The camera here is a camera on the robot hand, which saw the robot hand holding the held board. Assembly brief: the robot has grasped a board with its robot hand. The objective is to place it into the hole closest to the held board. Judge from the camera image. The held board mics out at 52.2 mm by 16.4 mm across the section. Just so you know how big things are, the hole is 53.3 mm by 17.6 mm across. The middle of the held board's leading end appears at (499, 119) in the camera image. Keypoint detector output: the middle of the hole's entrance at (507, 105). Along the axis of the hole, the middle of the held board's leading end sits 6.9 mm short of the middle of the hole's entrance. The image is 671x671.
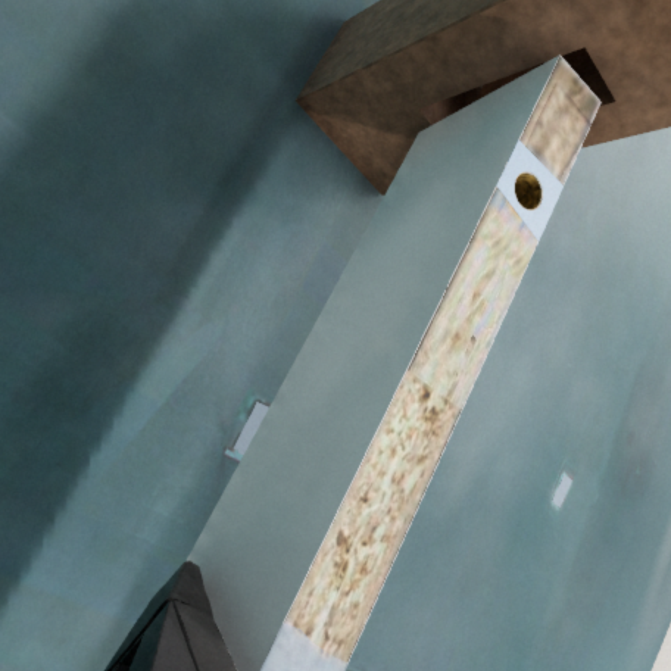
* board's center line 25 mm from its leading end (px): (463, 190)
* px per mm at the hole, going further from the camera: 2.7
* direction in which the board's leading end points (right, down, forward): [0.46, -0.85, 0.26]
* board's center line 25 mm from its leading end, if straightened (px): (464, 189)
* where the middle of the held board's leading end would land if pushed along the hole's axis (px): (508, 100)

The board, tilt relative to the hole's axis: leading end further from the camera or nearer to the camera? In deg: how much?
1° nearer

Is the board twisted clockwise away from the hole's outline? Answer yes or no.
No

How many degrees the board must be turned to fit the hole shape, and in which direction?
9° clockwise

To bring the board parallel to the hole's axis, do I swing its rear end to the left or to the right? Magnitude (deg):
0°

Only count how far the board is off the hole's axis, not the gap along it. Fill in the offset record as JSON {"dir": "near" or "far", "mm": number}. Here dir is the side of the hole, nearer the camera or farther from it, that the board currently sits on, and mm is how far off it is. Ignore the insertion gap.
{"dir": "near", "mm": 2}

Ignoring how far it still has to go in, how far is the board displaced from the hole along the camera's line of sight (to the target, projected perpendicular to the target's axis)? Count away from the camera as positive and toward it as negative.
-2 mm
